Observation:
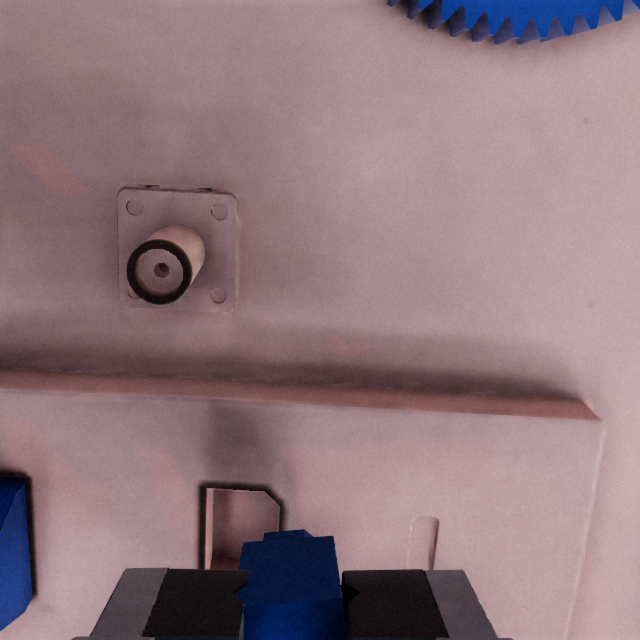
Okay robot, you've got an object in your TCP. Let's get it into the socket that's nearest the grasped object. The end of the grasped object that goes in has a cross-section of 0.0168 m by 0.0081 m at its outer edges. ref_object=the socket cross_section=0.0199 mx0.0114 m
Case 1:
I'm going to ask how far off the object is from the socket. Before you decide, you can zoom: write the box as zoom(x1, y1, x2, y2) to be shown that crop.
zoom(160, 350, 450, 640)
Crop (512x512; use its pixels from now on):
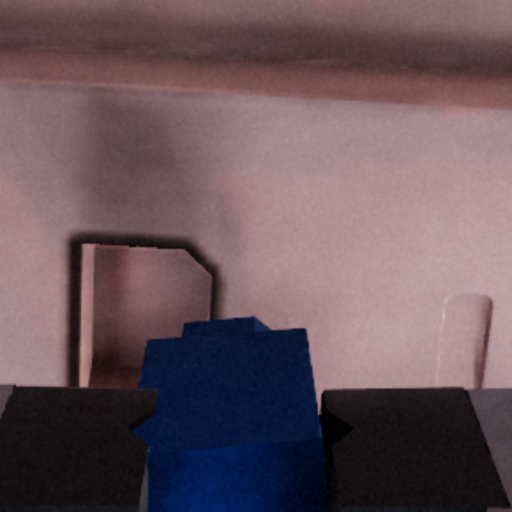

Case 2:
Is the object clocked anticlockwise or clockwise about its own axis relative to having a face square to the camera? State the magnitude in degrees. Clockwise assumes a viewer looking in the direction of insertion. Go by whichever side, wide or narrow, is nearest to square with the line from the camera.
anticlockwise, 6°

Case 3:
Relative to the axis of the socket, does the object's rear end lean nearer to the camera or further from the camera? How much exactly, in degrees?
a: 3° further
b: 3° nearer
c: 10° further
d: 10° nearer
d

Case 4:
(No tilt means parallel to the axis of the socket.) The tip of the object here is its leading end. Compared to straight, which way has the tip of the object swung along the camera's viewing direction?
Away from the camera

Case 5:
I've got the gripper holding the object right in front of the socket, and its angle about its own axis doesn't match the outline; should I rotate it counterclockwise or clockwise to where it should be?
Rotate it 8° clockwise.

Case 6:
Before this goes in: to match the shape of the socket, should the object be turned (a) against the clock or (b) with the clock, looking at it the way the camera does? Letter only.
b
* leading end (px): (240, 416)
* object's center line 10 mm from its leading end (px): (239, 480)
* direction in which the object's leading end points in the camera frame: [-0.03, -0.10, 0.99]
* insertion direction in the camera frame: [-0.02, -0.27, 0.96]
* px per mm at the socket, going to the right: 11.4
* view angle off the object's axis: 26°
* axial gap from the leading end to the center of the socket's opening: 9.3 mm
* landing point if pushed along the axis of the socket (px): (241, 349)
